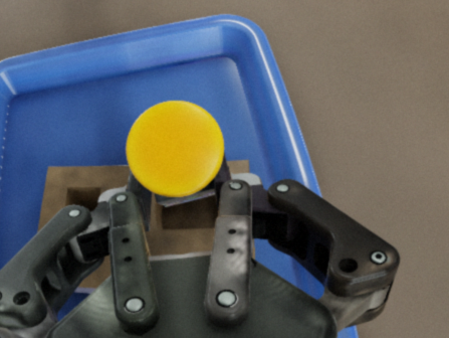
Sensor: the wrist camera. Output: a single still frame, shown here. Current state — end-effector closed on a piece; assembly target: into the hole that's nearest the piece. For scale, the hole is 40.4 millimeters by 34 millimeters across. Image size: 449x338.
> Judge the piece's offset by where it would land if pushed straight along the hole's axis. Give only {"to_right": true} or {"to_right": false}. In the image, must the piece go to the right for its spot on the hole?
{"to_right": false}
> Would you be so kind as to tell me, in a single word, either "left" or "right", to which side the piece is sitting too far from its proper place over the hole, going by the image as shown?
right
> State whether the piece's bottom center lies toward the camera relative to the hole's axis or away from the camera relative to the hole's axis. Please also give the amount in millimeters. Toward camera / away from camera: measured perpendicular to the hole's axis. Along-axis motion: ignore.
away, 5.0 mm
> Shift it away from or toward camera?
Toward
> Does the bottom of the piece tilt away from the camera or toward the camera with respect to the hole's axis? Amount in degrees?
away, 15 deg
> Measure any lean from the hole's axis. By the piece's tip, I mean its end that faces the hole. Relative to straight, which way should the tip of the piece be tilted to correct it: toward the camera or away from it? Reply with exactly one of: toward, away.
toward
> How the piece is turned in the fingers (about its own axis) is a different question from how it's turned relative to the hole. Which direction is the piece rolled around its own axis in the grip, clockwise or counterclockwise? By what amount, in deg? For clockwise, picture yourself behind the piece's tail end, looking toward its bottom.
counterclockwise, 8 deg
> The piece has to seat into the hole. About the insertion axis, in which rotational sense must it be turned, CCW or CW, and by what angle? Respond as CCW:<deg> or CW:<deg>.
CW:13
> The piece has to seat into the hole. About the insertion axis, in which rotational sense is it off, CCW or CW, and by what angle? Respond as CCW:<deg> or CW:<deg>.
CCW:13
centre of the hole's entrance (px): (186, 203)
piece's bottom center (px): (187, 176)
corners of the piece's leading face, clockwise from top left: (152, 161), (210, 145), (223, 192), (163, 208)
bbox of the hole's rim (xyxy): [153, 176, 220, 229]
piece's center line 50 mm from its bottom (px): (180, 160)
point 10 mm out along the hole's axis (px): (185, 197)
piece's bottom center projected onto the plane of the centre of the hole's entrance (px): (191, 194)
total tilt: 15 deg
